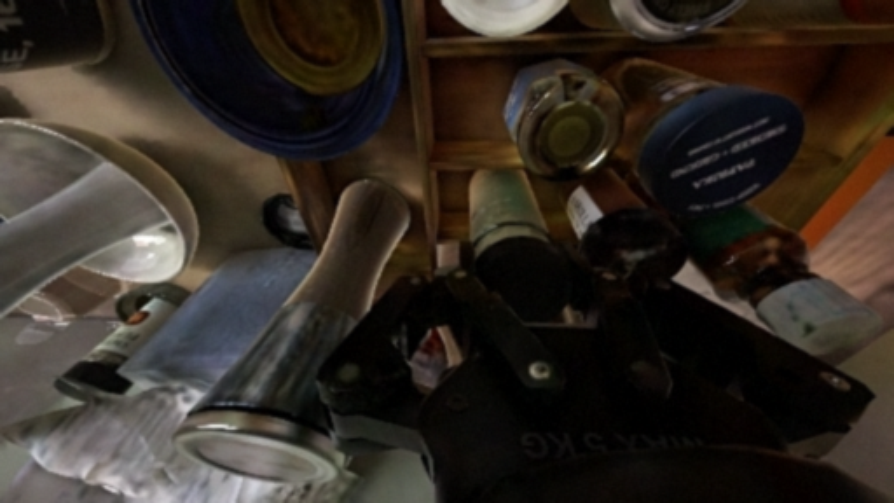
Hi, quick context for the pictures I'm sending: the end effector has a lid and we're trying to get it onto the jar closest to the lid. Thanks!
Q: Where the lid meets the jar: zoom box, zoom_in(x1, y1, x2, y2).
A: zoom_in(420, 210, 600, 390)
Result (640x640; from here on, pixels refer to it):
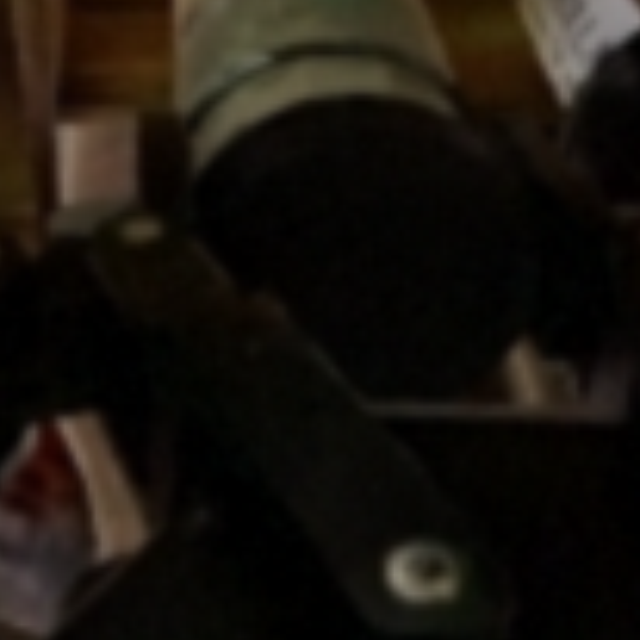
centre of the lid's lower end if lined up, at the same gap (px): (338, 246)
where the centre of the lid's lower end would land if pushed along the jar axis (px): (334, 210)
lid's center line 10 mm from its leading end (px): (356, 287)

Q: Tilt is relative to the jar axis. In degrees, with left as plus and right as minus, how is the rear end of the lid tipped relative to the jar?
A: -5°

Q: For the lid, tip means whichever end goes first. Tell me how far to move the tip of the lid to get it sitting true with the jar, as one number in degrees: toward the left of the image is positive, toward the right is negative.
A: -5°
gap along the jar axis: 8 mm
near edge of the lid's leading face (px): (310, 98)

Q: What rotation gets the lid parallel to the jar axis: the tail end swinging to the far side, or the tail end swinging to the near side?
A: far side

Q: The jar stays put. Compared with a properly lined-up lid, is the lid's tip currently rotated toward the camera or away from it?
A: The tip is rotated 10° away from the camera.
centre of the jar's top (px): (331, 209)
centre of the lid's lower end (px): (342, 247)

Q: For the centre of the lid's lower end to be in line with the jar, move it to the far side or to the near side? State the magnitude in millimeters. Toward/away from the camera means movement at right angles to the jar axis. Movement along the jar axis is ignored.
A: 0 mm
